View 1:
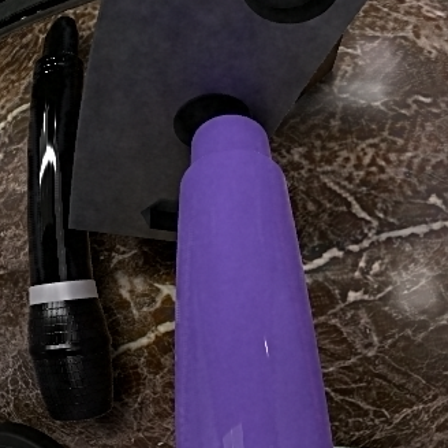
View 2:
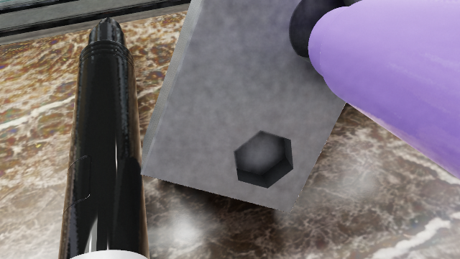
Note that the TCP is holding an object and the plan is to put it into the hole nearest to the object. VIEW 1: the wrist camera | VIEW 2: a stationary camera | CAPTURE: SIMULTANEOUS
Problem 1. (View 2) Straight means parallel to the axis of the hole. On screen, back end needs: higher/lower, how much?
Lower, 3°
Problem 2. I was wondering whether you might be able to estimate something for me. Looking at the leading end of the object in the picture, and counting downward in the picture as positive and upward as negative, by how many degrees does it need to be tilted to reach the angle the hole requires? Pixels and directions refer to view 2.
-3°
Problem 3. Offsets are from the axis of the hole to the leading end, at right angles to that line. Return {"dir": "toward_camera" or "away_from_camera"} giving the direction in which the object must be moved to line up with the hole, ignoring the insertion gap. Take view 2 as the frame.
{"dir": "toward_camera"}
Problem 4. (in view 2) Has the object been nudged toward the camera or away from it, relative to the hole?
Away from it
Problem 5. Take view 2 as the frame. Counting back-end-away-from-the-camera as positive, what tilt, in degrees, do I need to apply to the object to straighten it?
3 degrees
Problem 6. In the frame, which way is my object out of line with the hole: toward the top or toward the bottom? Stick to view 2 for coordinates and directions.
bottom
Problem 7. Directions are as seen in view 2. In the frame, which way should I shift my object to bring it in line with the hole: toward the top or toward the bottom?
top
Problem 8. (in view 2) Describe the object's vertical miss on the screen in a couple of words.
Too far down
